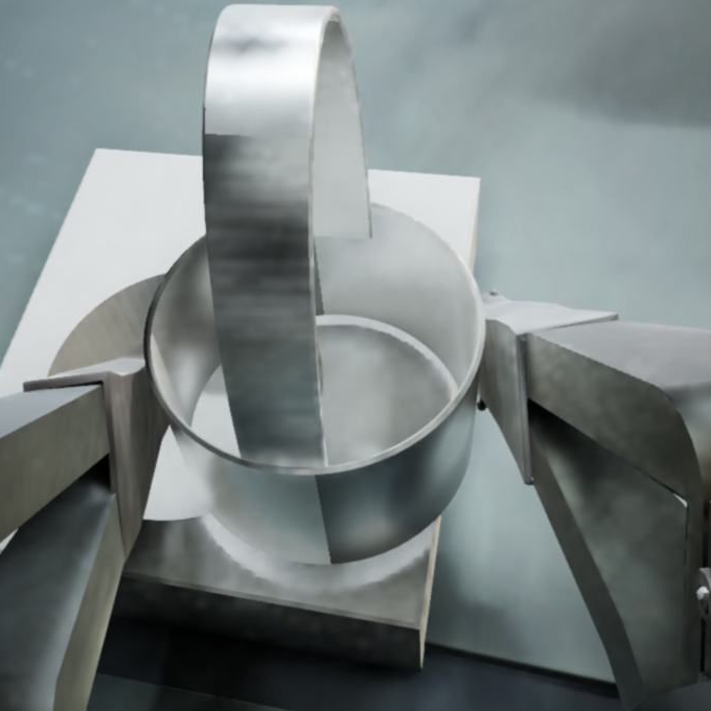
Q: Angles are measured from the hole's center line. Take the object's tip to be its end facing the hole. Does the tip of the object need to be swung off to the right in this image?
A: Yes.
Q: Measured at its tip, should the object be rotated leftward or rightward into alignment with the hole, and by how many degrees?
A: Rightward, 2°
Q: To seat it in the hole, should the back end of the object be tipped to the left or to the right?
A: left
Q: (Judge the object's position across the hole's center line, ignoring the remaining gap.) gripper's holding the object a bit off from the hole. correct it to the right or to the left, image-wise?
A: to the left
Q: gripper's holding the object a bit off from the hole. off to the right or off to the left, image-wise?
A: to the right
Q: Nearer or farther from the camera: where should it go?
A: farther
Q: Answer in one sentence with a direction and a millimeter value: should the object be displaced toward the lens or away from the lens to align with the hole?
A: It should be displaced 20 mm away from the lens.
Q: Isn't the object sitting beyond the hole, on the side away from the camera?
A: No
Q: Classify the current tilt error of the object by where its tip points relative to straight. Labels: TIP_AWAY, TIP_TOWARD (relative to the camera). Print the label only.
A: TIP_TOWARD
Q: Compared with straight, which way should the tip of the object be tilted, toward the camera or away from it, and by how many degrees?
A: Away from the camera, 2°
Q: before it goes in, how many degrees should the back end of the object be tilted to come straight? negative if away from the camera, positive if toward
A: +2°
